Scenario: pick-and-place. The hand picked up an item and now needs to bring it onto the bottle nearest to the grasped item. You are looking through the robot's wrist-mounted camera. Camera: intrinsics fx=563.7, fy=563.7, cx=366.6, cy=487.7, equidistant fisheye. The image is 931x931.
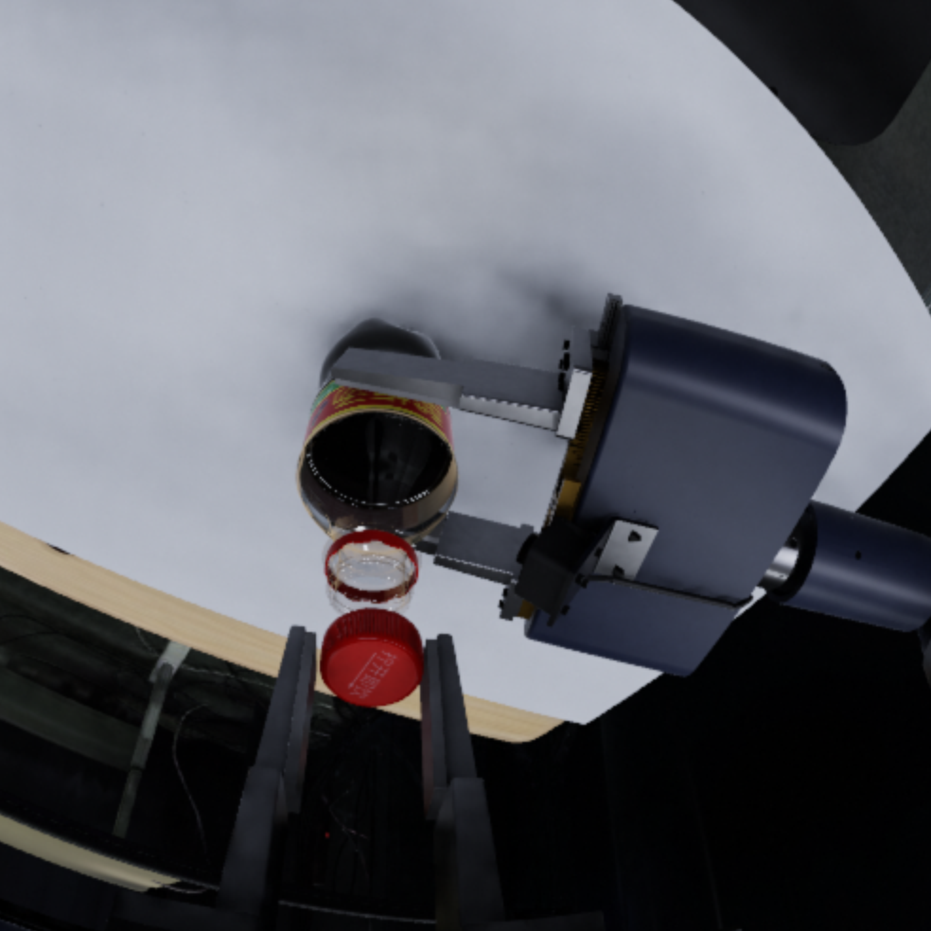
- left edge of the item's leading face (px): (322, 643)
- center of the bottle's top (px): (369, 600)
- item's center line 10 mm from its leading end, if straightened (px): (370, 674)
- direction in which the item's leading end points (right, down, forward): [0.03, -0.42, 0.91]
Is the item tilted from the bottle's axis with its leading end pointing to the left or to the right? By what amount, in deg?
left, 1°
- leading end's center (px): (372, 646)
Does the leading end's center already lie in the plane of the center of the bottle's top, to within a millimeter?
no
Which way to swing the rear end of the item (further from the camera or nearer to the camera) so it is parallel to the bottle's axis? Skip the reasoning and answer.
further
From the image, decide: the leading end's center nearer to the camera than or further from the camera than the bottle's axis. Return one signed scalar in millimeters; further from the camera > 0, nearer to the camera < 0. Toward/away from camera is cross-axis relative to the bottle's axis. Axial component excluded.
5.7
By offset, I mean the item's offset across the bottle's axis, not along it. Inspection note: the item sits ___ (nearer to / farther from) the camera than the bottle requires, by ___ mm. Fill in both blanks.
Farther from, 5.7 mm
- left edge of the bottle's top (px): (328, 598)
